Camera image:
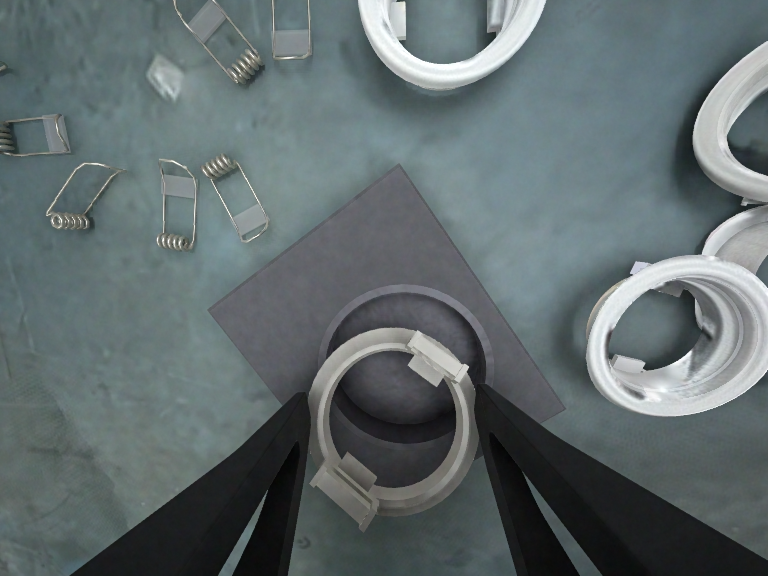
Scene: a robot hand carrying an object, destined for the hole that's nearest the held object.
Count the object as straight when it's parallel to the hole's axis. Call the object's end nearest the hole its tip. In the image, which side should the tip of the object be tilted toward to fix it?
Right
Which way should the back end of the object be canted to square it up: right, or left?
It should be canted left.
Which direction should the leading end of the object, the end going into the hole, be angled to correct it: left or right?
right
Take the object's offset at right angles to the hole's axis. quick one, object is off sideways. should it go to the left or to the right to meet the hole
to the right
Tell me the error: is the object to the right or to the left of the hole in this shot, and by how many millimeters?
To the left, 3.6 millimeters
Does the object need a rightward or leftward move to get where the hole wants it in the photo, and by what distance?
Rightward, 3.6 mm
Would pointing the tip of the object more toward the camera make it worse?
No
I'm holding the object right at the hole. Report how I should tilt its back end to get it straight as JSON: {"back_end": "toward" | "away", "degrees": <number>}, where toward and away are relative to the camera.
{"back_end": "away", "degrees": 27}
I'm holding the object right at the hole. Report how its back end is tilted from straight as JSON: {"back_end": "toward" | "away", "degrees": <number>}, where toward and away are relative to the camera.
{"back_end": "toward", "degrees": 27}
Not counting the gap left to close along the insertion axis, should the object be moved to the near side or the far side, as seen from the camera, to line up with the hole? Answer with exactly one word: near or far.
near
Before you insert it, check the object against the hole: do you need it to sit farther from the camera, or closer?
Closer
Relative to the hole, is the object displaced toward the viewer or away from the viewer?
Away from the viewer
